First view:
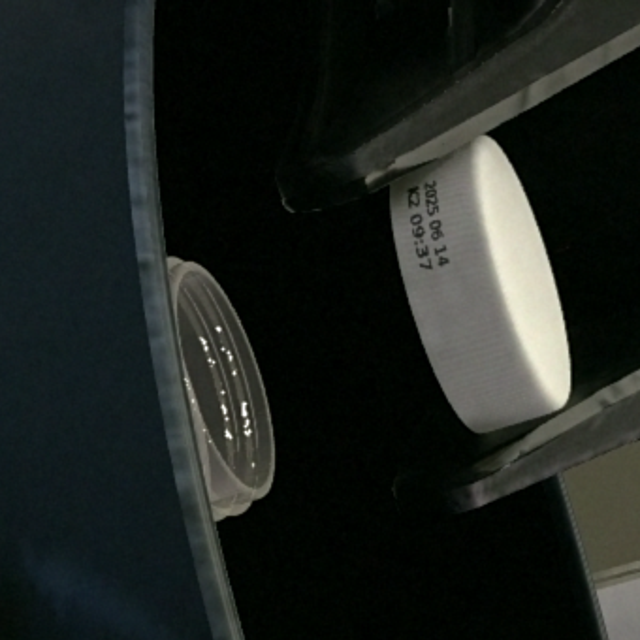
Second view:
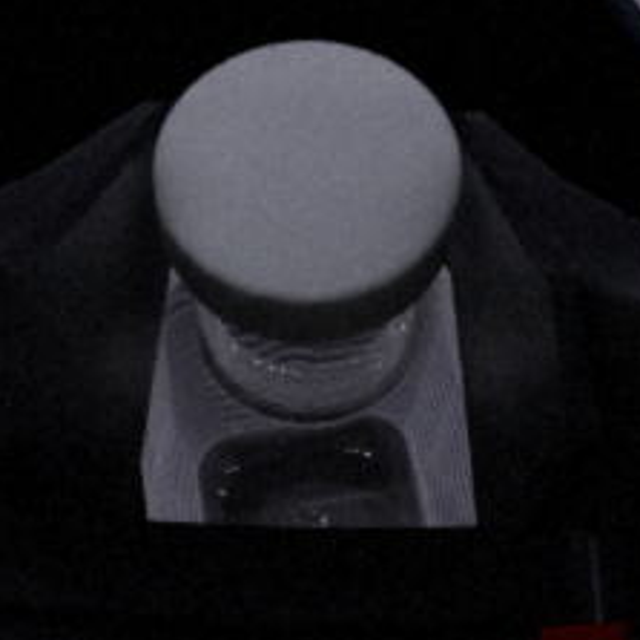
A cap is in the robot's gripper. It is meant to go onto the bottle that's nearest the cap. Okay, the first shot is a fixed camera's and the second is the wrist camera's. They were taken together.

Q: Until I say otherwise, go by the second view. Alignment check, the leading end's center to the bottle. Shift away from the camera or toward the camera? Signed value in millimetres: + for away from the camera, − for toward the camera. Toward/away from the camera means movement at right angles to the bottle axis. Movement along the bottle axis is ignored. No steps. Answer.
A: 5
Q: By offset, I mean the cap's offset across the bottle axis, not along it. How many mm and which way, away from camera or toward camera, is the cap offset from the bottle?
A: 5 mm toward the camera.
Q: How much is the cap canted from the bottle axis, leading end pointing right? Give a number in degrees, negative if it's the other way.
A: 0
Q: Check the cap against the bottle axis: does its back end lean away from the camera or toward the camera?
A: Away
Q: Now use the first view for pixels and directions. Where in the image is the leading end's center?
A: (441, 296)
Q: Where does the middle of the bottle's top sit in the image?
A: (226, 379)
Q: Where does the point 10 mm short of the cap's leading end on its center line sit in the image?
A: (509, 275)
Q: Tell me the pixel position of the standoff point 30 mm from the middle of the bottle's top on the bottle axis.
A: (426, 317)
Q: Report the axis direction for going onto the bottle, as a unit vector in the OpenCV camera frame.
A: [-0.93, 0.27, 0.25]
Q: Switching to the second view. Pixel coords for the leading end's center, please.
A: (308, 208)
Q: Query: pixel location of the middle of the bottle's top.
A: (305, 276)
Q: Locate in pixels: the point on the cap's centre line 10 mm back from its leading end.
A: (306, 168)
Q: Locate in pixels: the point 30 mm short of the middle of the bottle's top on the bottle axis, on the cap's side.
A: (302, 184)
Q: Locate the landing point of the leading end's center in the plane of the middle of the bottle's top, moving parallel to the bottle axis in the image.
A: (310, 303)
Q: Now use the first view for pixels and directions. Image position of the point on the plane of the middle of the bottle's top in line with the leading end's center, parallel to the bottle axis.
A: (230, 362)
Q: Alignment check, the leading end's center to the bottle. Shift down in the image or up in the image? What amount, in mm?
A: Down, 2 mm
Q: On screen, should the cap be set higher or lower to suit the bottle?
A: lower
